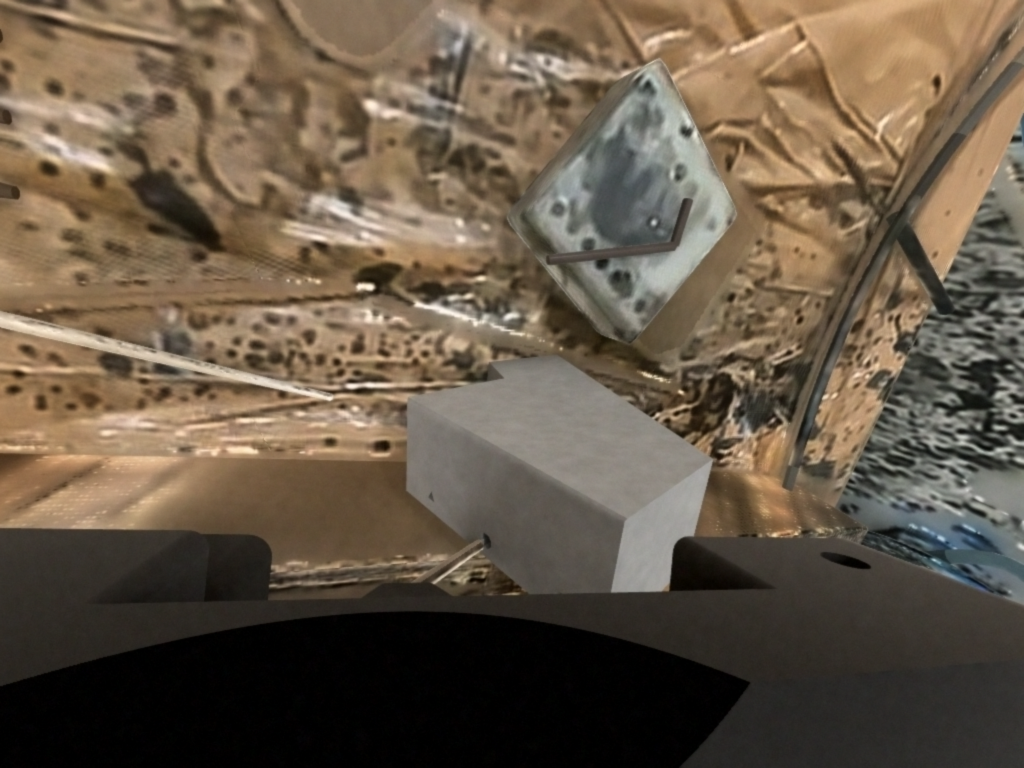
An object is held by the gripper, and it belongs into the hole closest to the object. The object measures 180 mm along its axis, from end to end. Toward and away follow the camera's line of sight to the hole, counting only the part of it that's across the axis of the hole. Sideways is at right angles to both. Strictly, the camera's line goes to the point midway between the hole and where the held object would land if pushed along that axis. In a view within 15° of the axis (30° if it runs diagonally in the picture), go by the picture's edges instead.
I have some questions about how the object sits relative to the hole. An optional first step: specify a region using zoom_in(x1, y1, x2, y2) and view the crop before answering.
zoom_in(400, 500, 510, 610)
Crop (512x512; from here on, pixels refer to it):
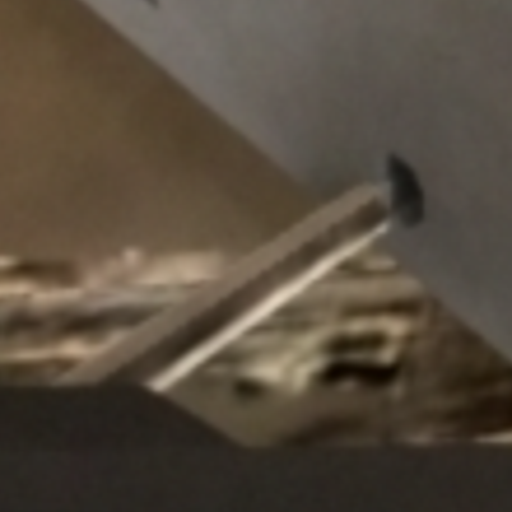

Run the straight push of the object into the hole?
Not yet. Tilt the object's rear end 5° toward the top of the picture and 7° further from the camera, pivoting on its leading end. Then slide it straight in.
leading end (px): (379, 201)
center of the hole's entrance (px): (400, 191)
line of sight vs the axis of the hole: 57°
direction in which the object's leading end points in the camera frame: [0.61, -0.16, 0.78]
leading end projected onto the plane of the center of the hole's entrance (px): (396, 192)
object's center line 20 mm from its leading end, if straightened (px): (136, 331)
